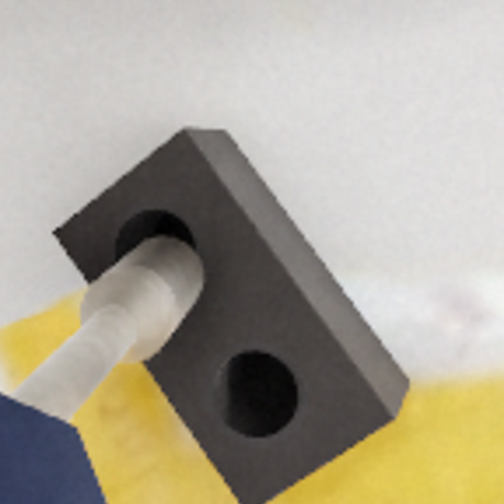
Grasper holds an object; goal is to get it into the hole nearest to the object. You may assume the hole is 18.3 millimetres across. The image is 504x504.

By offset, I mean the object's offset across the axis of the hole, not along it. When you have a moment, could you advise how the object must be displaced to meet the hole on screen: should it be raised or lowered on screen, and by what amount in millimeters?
Raised, 5.3 mm
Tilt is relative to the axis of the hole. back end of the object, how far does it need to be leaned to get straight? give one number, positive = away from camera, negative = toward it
+3.4°
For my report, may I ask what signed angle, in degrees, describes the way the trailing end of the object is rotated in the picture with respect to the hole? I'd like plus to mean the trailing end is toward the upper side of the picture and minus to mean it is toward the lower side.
-7.7°
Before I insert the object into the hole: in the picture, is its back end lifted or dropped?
Dropped
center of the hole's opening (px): x=154, y=252
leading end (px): x=165, y=274
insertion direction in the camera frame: [0.31, -0.05, 0.95]
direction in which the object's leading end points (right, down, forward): [0.21, -0.16, 0.96]
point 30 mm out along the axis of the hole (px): x=103, y=266
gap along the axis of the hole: 2.9 mm
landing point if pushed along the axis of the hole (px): x=169, y=273
